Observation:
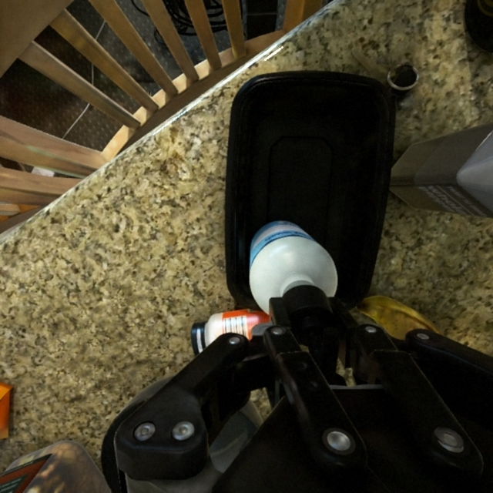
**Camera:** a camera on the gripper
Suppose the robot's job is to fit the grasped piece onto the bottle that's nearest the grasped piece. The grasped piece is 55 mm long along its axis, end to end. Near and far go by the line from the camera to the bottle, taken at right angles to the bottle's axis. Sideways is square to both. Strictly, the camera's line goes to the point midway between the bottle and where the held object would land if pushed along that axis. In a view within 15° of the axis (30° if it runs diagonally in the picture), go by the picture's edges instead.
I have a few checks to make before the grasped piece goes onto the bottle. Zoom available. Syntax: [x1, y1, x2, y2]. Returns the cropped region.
[210, 240, 390, 420]
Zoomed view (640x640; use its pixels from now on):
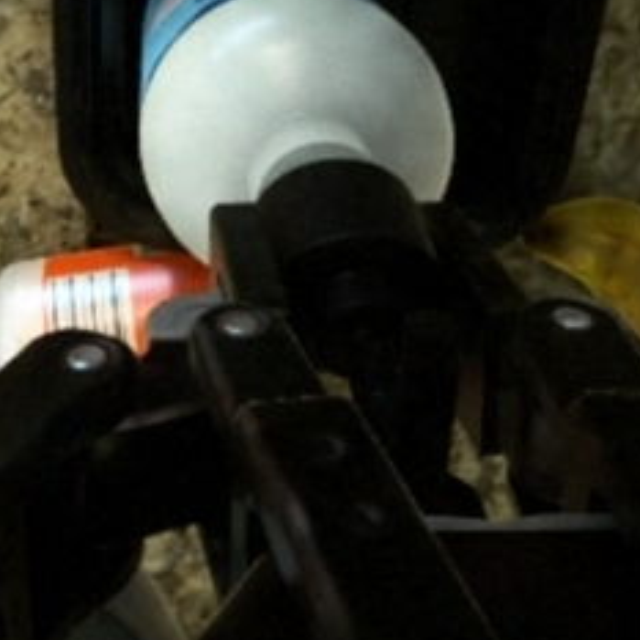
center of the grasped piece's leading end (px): (331, 225)
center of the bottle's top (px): (322, 205)
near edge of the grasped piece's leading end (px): (300, 162)
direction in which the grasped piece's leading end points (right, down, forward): [-0.01, -0.48, 0.88]
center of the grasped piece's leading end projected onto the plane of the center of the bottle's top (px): (314, 187)
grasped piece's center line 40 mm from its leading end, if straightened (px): (389, 352)
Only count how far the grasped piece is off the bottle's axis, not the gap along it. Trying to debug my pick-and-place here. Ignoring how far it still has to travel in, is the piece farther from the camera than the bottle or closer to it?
Closer
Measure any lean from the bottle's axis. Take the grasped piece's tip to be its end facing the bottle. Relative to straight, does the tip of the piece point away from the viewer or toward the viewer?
toward
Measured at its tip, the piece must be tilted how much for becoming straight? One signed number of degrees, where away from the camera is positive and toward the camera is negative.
+16°
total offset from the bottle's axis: 4 mm
